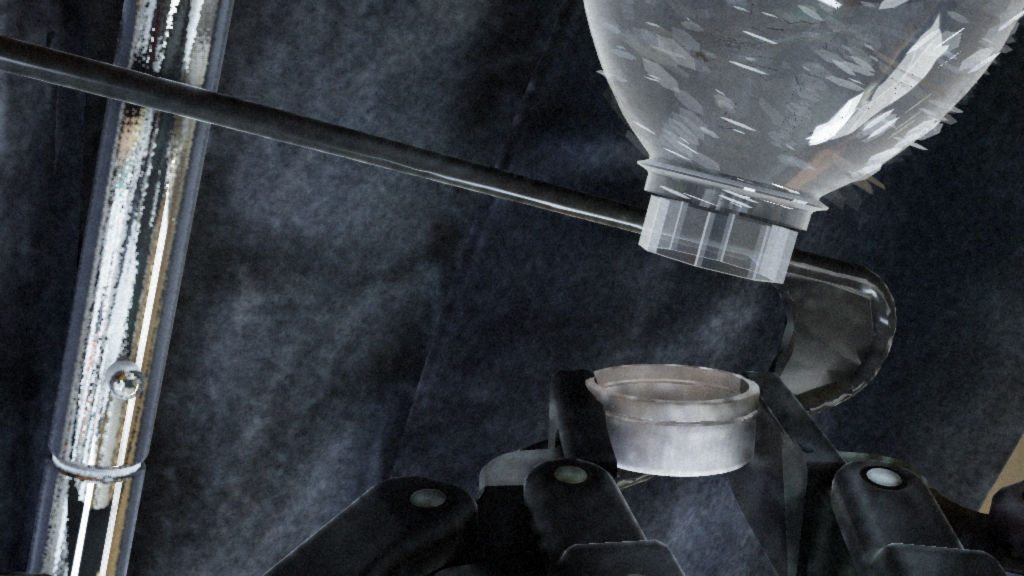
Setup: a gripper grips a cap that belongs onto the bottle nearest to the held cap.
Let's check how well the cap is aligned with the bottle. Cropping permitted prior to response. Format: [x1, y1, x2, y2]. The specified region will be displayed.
[510, 190, 860, 540]
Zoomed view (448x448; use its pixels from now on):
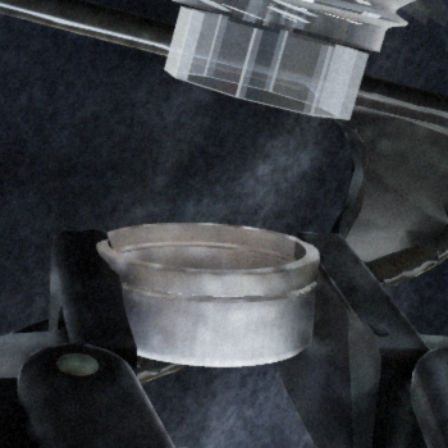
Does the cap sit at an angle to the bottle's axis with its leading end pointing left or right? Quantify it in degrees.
13° left
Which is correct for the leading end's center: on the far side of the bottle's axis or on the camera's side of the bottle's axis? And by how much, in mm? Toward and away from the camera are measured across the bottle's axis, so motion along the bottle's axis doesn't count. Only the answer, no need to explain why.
5.0 mm to the far side
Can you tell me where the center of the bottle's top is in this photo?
[254, 94]
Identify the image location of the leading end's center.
[205, 245]
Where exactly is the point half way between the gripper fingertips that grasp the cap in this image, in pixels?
[190, 297]
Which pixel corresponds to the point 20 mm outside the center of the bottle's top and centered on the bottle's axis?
[211, 249]
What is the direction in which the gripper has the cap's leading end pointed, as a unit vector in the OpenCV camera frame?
[0.01, -0.99, -0.13]
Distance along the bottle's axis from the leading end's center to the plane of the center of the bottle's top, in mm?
20.8 mm
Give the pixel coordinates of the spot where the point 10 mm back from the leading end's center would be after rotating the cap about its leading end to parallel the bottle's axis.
[185, 318]
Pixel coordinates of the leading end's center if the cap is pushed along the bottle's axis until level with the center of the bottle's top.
[248, 89]
